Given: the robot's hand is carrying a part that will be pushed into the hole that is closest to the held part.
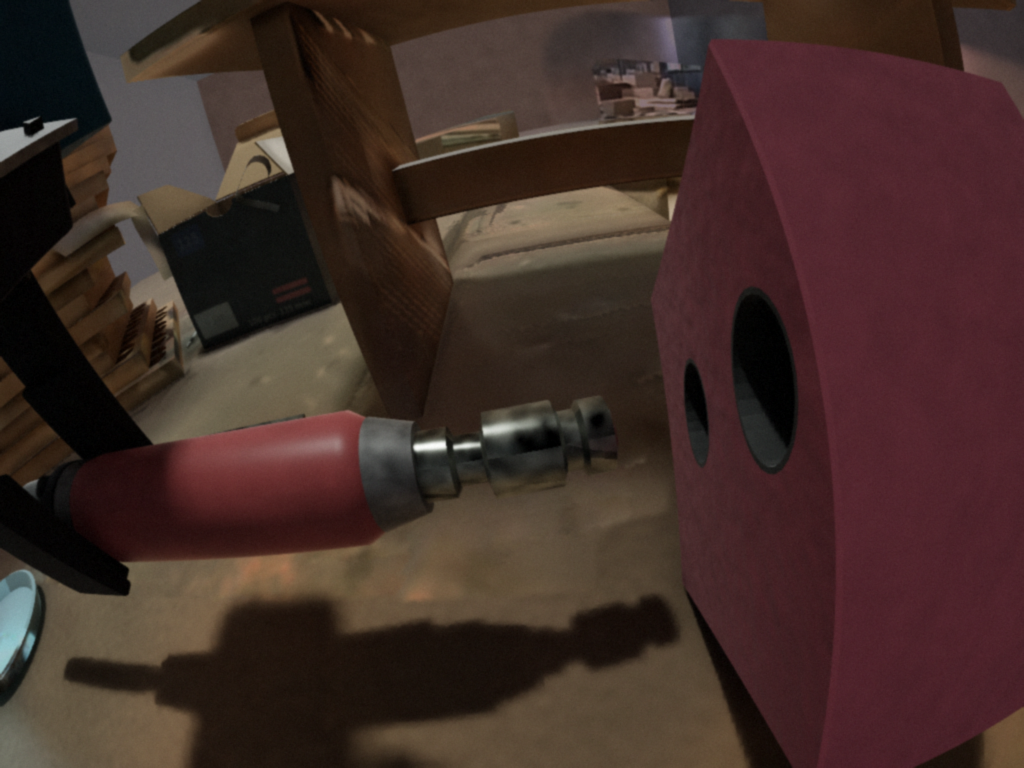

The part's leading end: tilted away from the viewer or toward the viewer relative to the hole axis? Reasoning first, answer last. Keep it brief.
If it were straight, the part would be seen about 89° from end-on
It's seen about 77° from end-on
Its back end leans 89 - 77 = 12° toward the viewer, so its leading end points away from the viewer
So: Away

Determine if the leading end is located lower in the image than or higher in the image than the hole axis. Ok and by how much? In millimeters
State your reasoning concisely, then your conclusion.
Leading end at (610, 432), hole at (695, 413)
Gap along the axis ≈ 17.2 mm
Pushed straight in, it lands at (696, 421)
Its miss has a component of 8.8 px toward the bottom of the picture
Scale that way ≈ 5.1 px/mm
Offset = 8.8 / 5.1 = 1.7 mm
So: 1.7 mm lower

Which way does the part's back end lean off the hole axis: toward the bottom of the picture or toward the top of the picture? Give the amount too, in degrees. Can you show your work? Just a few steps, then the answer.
Leading end at (610, 432)
50 mm back along its center line: (360, 477)
If it were straight, that would be at (375, 454)
The difference has a component of 20.4 px toward the bottom of the picture
At about 4.8 px/mm, that's 20.4 / 4.8 = 4.2 mm
Its back end leans asin(4.2 / 50) = 5° that way, so its leading end points toward the top of the picture
So: 5° down

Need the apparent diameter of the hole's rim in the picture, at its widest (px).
102

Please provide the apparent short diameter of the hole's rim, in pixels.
21

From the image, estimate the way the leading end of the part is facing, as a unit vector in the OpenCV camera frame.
[0.98, -0.18, 0.03]

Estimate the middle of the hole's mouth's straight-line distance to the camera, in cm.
9.3 cm
